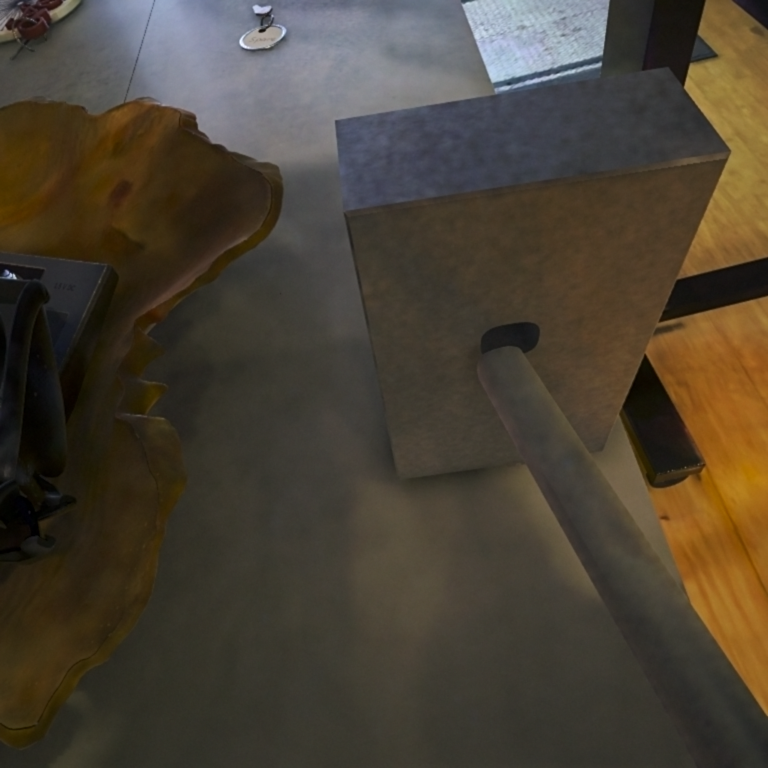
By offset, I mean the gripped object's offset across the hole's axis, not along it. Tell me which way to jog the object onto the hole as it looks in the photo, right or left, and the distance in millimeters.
Right, 4 millimeters
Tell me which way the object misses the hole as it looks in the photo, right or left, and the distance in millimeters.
Left, 4 millimeters
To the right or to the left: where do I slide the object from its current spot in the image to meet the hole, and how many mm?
To the right, 4 mm
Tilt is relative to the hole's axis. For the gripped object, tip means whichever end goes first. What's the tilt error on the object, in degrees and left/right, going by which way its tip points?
11° left
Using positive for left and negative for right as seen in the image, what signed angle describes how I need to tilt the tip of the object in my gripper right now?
-11°
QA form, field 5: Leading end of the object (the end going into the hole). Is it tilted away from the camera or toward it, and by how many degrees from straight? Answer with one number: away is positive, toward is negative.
13°
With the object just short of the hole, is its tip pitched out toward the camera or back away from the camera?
Back away from the camera
